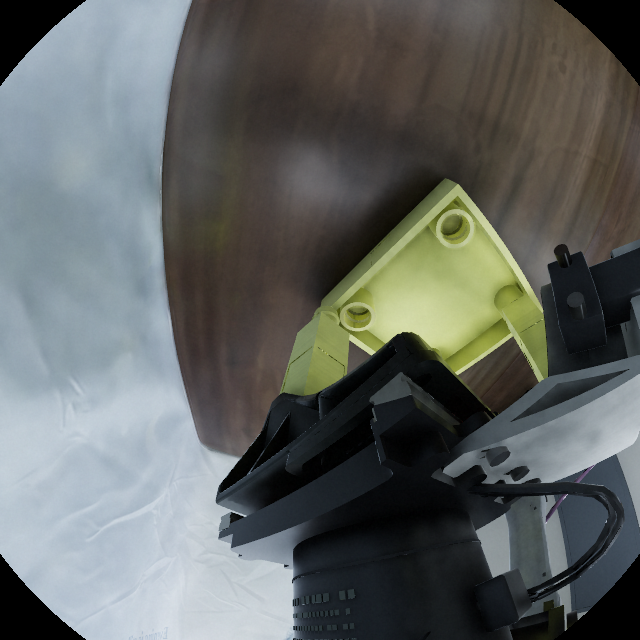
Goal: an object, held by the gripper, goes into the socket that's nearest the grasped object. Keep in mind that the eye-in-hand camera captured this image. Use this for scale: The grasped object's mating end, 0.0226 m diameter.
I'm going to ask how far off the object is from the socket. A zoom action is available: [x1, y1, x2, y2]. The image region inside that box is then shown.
[260, 260, 410, 410]
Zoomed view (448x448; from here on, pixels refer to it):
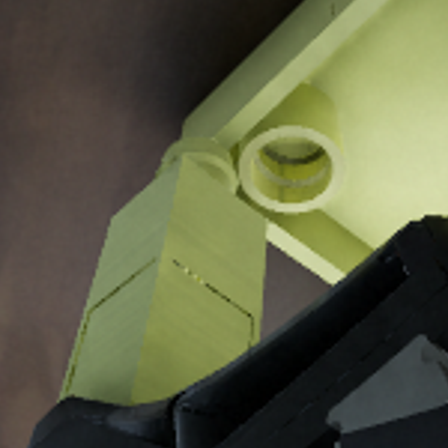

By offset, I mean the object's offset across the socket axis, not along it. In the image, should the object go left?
No

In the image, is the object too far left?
Yes

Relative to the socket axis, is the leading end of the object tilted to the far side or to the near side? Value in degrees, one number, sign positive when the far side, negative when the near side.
0.3

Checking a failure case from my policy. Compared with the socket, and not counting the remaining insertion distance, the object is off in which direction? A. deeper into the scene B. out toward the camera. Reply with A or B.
B

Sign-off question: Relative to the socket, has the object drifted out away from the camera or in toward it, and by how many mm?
In toward the camera, 3.2 mm

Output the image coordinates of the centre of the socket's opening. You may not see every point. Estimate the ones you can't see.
(291, 171)

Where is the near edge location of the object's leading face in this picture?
(199, 134)

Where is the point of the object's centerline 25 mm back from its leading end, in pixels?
(188, 218)

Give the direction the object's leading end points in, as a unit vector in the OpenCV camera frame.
[0.13, -0.59, 0.80]

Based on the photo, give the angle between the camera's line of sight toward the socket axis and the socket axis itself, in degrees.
36.2

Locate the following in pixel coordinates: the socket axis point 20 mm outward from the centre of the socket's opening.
(291, 213)

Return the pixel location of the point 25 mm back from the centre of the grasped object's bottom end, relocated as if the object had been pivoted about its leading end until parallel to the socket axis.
(190, 218)

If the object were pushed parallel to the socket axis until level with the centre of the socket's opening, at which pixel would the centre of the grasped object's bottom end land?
(199, 156)
